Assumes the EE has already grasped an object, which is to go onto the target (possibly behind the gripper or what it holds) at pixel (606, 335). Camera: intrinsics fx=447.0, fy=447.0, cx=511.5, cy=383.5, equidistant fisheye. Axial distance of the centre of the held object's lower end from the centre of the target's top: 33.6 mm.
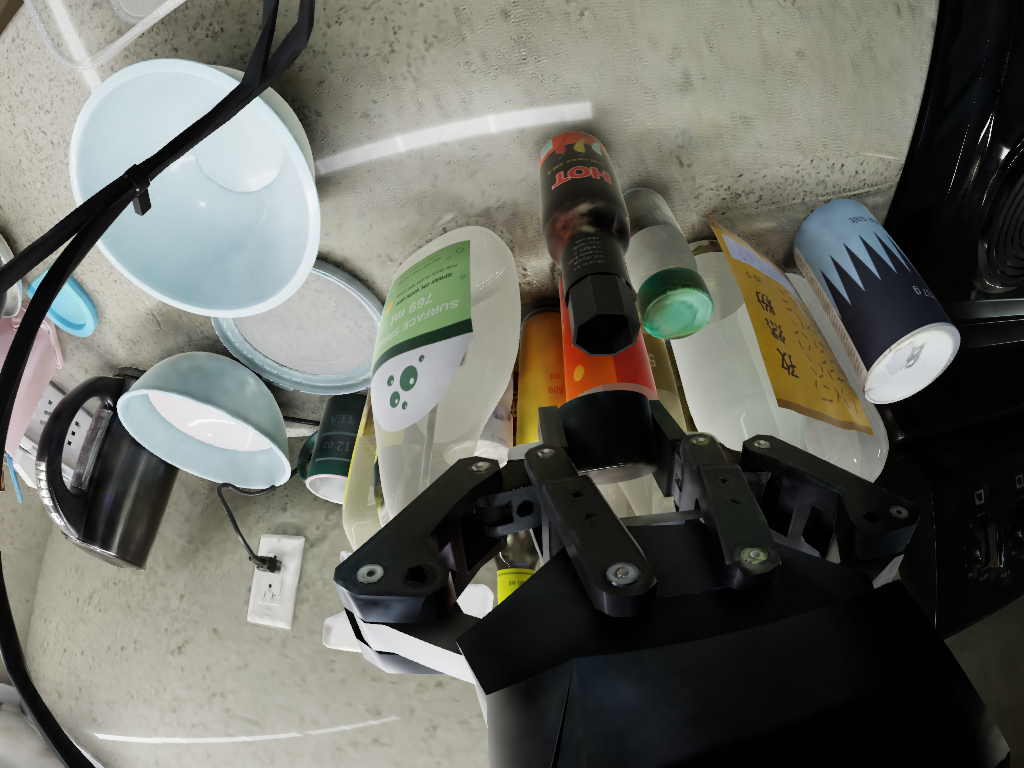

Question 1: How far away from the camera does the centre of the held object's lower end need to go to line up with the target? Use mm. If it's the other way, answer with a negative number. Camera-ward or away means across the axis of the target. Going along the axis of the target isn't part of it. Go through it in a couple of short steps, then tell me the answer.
Leading end at (602, 407), target at (606, 335)
Gap along the axis ≈ 33.6 mm
Pushed straight on, it lands at (592, 338)
Its miss has a component of 0.7 px away from the camera
Scale that way ≈ 1.61 px/mm
Offset = 0.7 / 1.61 = 0.4 mm
Final answer: -0.4
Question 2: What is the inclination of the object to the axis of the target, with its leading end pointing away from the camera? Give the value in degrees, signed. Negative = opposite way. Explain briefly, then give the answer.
Leading end at (602, 407)
20 mm back along its center line: (609, 461)
If it were straight, that would be at (608, 457)
The difference has a component of 5.5 px away from the camera
At about 1.23 px/mm, that's 5.5 / 1.23 = 4.5 mm
Its back end leans asin(4.5 / 20) = 13° that way, so its leading end points towards the camera
Final answer: -13
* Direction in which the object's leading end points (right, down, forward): [-0.06, -0.92, 0.39]
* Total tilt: 13 degrees
